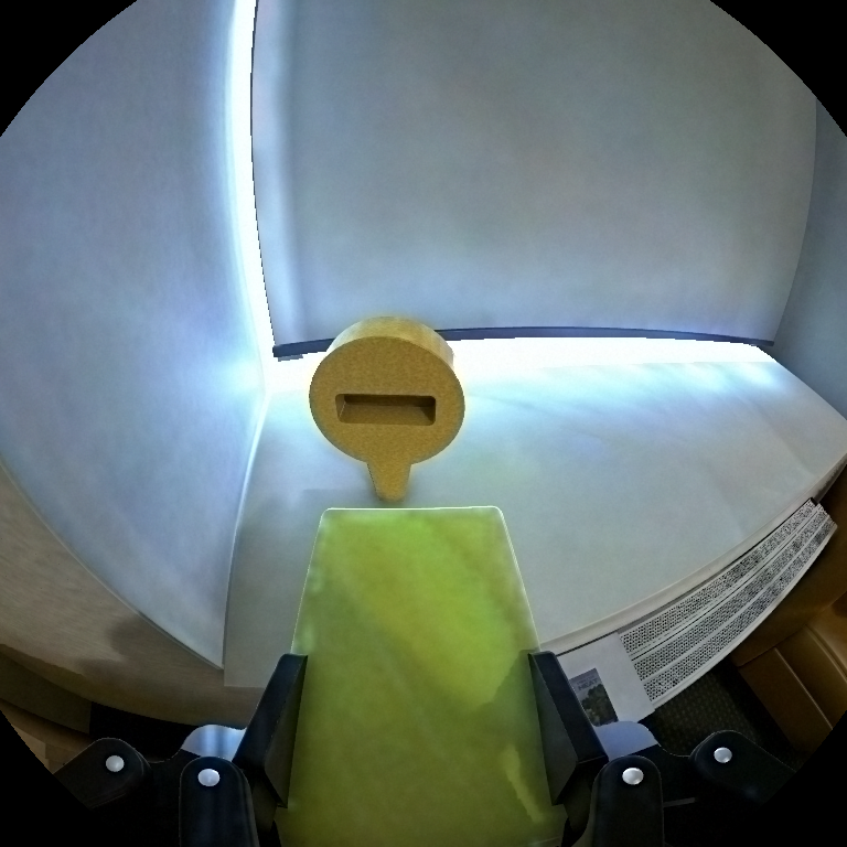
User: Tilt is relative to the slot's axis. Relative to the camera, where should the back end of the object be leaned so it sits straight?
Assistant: Away from the camera
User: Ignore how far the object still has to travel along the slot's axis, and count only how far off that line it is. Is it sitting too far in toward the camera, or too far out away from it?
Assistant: Too far in toward the camera
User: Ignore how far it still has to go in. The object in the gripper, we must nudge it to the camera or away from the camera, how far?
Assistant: Away from the camera, 31.5 mm.
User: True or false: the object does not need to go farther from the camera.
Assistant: False
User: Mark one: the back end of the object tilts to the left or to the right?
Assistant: right
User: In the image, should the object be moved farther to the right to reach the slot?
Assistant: No
